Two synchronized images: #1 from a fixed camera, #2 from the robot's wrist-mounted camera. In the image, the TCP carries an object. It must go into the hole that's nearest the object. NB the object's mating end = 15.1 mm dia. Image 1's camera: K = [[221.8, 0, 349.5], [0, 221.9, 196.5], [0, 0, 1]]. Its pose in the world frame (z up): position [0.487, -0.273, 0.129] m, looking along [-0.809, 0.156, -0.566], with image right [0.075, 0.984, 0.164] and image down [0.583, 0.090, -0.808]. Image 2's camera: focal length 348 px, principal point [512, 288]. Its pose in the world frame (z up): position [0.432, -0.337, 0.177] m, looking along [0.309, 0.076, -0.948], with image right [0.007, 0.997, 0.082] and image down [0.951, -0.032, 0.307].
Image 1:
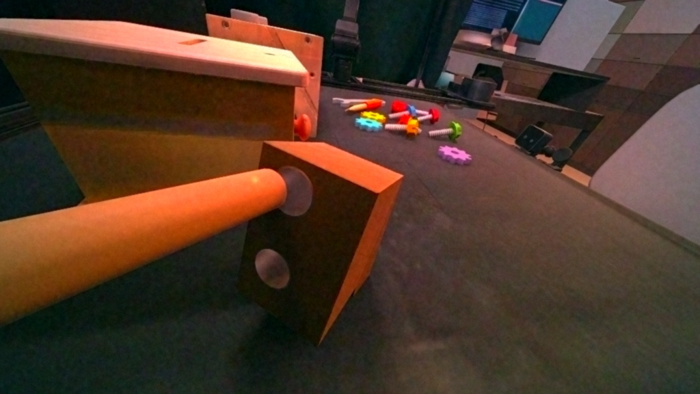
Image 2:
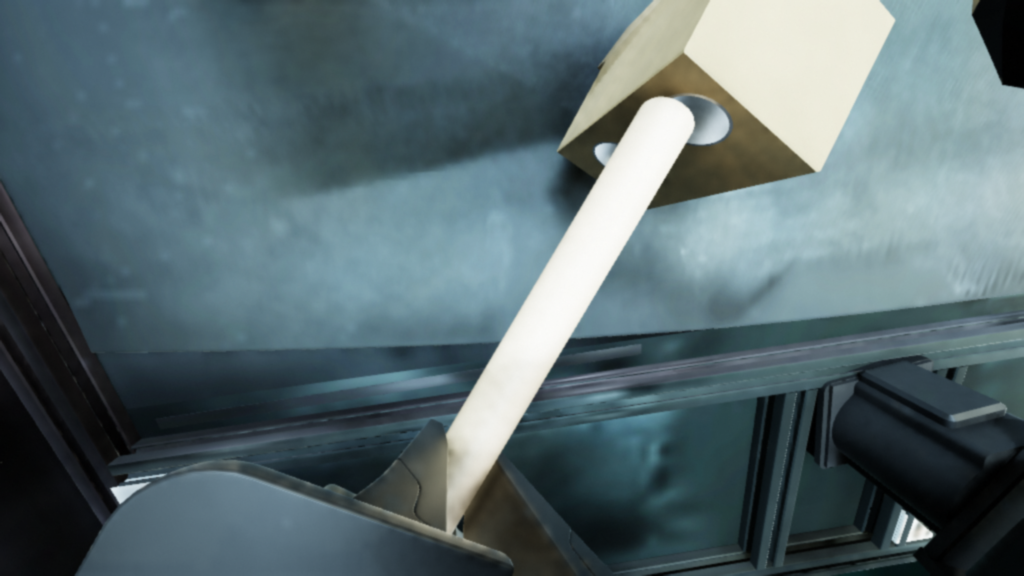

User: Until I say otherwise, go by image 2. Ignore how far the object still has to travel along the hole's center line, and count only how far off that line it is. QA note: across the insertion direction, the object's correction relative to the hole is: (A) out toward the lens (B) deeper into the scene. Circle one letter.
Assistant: B
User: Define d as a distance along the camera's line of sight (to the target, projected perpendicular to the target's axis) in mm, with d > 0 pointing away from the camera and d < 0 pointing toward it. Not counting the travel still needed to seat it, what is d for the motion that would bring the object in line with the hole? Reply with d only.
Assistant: 2
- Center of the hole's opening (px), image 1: [290, 192]
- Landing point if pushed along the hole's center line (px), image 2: [672, 107]
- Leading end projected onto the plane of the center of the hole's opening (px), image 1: [276, 186]
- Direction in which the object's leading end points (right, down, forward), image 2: [0.50, -0.87, -0.02]
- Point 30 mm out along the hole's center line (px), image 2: [640, 221]
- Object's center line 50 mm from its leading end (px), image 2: [573, 280]
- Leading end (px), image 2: [669, 112]
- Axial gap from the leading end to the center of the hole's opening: 1 mm
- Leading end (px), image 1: [273, 187]
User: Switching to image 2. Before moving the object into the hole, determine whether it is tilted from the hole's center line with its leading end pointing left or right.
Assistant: Right
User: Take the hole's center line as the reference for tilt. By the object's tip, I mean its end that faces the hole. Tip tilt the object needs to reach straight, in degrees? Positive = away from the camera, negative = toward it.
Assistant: +4°
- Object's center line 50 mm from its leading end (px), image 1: [66, 255]
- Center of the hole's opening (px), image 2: [691, 121]
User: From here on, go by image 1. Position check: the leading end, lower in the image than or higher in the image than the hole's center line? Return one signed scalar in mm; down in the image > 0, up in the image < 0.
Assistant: -3
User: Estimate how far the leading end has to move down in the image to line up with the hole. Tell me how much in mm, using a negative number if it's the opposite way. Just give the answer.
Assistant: 3
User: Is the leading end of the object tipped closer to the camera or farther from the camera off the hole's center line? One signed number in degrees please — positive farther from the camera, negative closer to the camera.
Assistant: -3
